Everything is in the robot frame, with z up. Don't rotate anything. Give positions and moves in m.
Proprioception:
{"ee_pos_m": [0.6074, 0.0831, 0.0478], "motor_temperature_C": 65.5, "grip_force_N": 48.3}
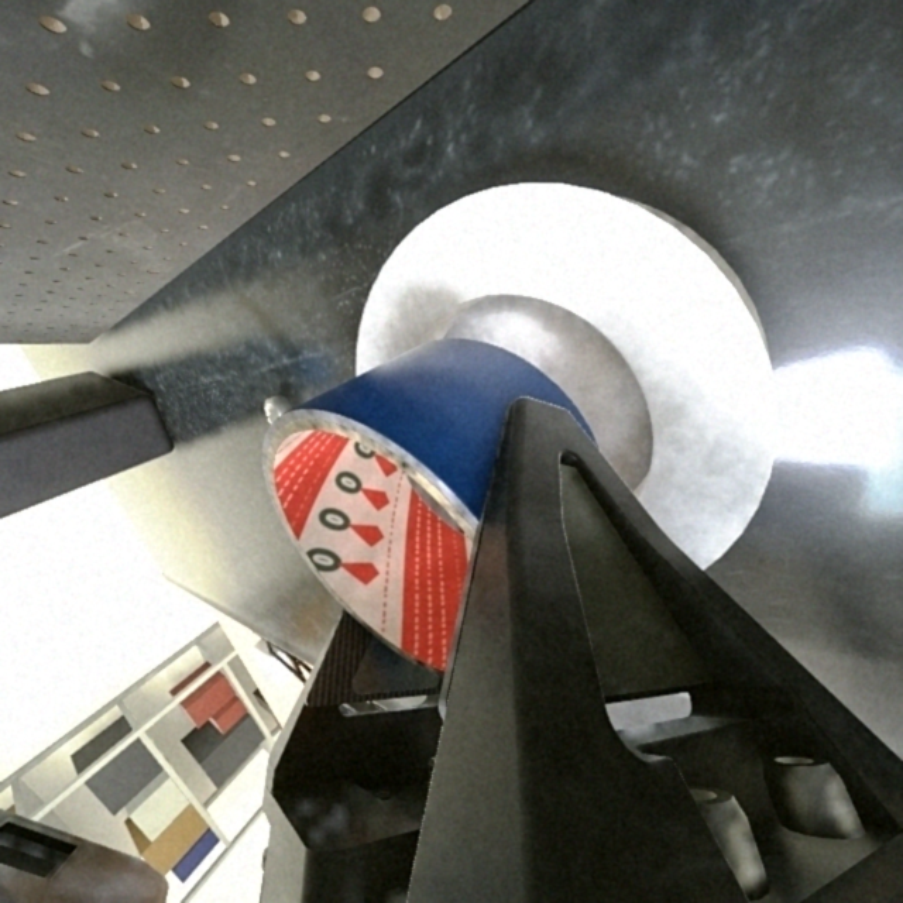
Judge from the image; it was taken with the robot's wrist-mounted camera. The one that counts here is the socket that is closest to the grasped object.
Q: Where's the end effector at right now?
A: [0.6074, 0.0831, 0.0478]
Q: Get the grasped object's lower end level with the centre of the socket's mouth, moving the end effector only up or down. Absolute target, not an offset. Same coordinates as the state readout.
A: [0.6074, 0.0831, 0.0421]
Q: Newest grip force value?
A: 48.3 N
